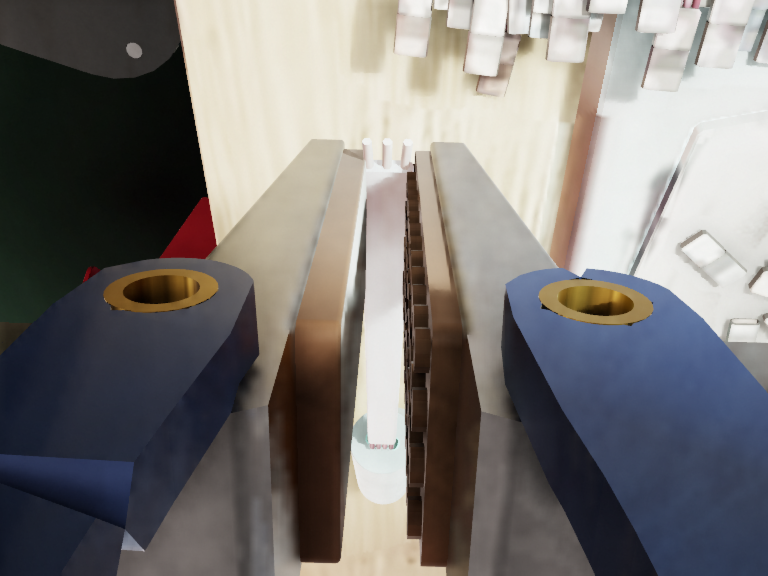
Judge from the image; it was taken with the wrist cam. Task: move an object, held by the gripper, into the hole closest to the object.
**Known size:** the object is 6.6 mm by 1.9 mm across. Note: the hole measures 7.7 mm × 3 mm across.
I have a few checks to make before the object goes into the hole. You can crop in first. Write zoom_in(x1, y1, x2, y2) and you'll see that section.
zoom_in(340, 400, 440, 500)
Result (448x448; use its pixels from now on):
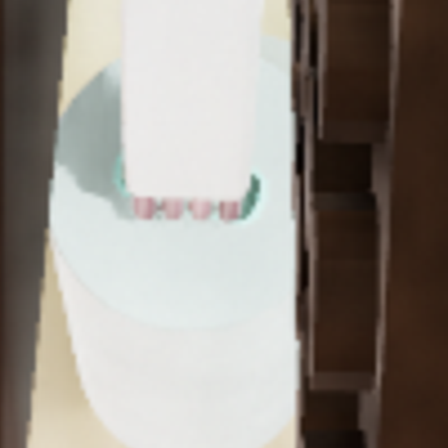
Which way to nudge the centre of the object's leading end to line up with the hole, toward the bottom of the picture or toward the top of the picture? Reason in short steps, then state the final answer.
Leading end at (187, 210), hole at (190, 181)
Gap along the axis ≈ 2.7 mm
Pushed straight in, it lands at (187, 220)
Its miss has a component of 38.8 px toward the bottom of the picture
Scale that way ≈ 18.35 px/mm
Offset = 38.8 / 18.35 = 2.1 mm
So: up
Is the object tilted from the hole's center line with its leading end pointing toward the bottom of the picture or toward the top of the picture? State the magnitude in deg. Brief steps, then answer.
Leading end at (187, 210)
20 mm back along its center line: (189, 78)
If it were straight, that would be at (184, 125)
The difference has a component of 47.6 px toward the top of the picture
At about 20.34 px/mm, that's 47.6 / 20.34 = 2.3 mm
Its back end leans asin(2.3 / 20) = 7° that way, so its leading end points toward the bottom of the picture
So: 7° down
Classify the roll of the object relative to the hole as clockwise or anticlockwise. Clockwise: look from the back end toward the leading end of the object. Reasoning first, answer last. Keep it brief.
Across its leading end, its midline runs from (132, 209) to (241, 212)
Matched to the hole, that would run from (134, 197) to (240, 223)
So it's rolled about 13° anticlockwise
So: anticlockwise
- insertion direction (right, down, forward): [0.00, 0.39, 0.92]
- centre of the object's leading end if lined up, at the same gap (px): (190, 171)
